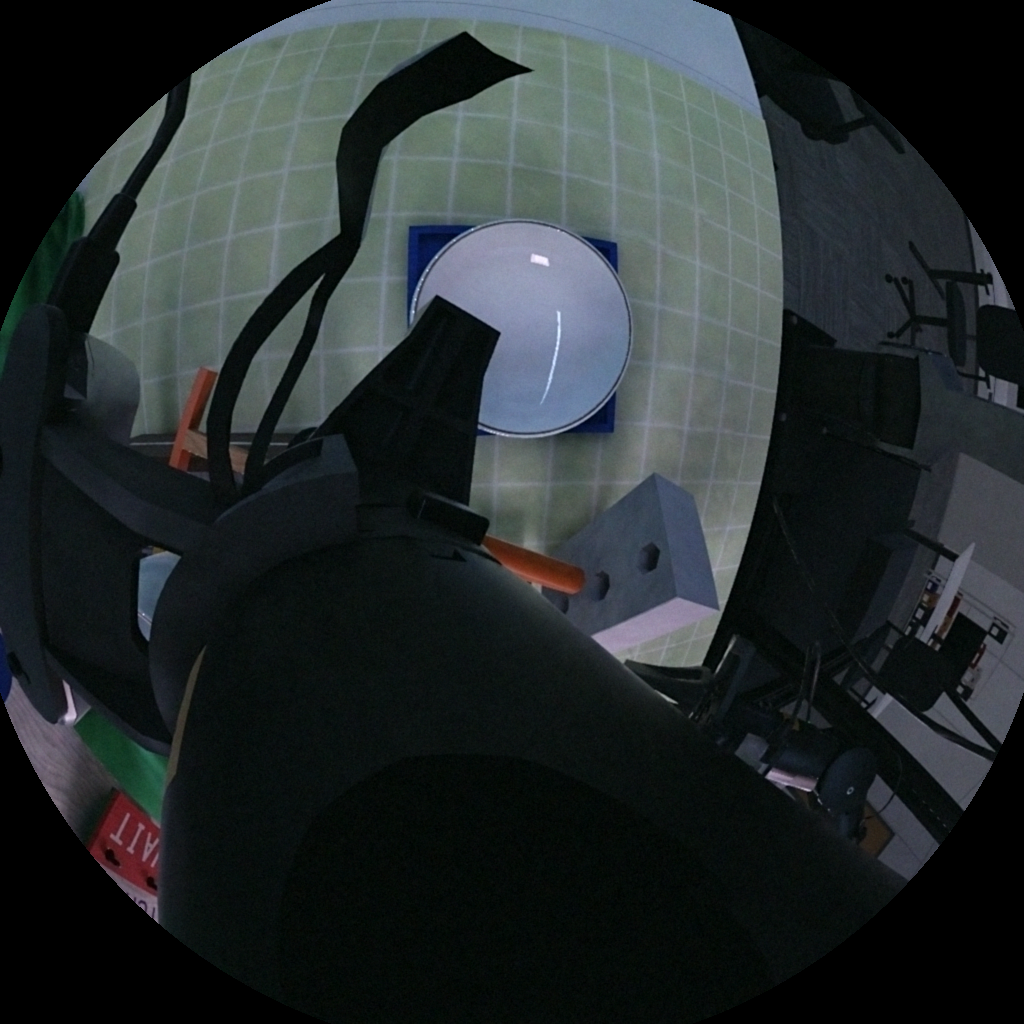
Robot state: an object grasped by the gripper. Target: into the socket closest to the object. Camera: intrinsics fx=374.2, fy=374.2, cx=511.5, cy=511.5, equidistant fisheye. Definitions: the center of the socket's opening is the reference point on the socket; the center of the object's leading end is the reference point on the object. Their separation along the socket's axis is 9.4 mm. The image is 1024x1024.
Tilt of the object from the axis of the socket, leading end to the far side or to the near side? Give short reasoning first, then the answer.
If it were straight, the object would be seen about 57° from end-on
It's seen about 48° from end-on
Its rear end leans 57 - 48 = 9° to the near side, so its leading end points to the far side
Answer: far side
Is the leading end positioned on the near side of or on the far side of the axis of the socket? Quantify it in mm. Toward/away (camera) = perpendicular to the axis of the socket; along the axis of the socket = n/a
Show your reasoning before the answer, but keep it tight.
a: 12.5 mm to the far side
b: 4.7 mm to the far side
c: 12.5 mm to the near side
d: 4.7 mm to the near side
Leading end at x=575, y=580, socket at x=599, y=586
Gap along the axis ≈ 9.4 mm
Pushed straight in, it lands at x=587, y=584
Its miss has a component of 11.9 px to the far side
Scale that way ≈ 0.95 px/mm
Offset = 11.9 / 0.95 = 12.5 mm
Answer: a
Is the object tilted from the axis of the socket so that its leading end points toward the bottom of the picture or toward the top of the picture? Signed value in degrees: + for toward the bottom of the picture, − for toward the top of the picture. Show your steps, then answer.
Leading end at x=575, y=580
50 mm back along its center line: x=509, y=558
If it were straight, that would be at x=503, y=556
The difference has a component of 0.1 px toward the bottom of the picture
At about 1.82 px/mm, that's 0.1 / 1.82 = 0.1 mm
Its rear end leans asin(0.1 / 50) = 0° that way
Answer: 0
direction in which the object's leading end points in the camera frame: [0.81, 0.33, 0.48]
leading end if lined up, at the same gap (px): x=586, y=582
